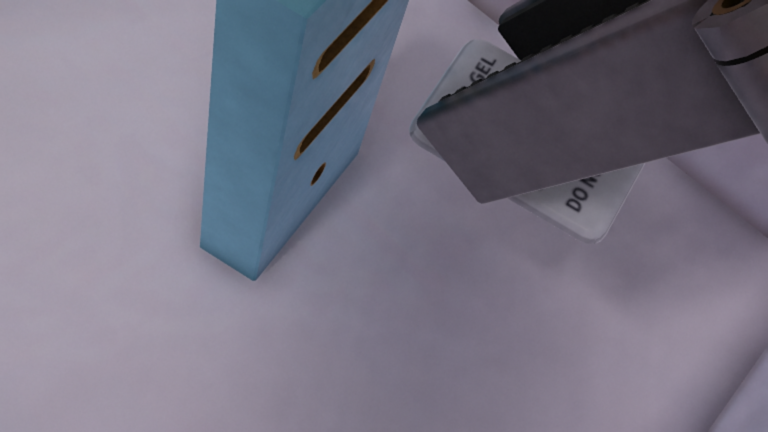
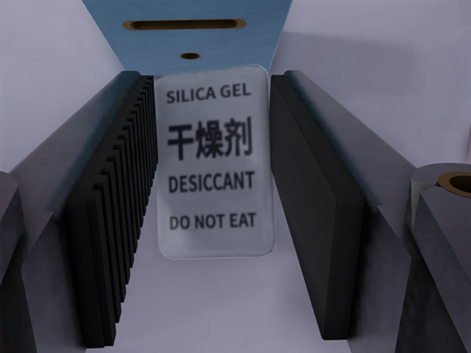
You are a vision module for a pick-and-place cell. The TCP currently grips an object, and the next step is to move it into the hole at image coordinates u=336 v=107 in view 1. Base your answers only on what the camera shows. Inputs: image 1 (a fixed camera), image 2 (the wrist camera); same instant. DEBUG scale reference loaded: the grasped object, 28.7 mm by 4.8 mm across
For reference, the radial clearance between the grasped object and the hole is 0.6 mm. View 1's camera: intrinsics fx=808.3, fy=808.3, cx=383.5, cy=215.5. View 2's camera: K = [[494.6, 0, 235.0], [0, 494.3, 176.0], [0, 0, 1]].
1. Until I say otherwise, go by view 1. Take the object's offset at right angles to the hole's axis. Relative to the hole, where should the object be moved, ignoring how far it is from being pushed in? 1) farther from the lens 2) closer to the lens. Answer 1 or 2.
1
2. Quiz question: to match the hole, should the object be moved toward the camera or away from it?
Away from it
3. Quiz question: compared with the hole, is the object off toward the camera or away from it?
Toward it
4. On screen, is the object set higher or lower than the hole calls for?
higher
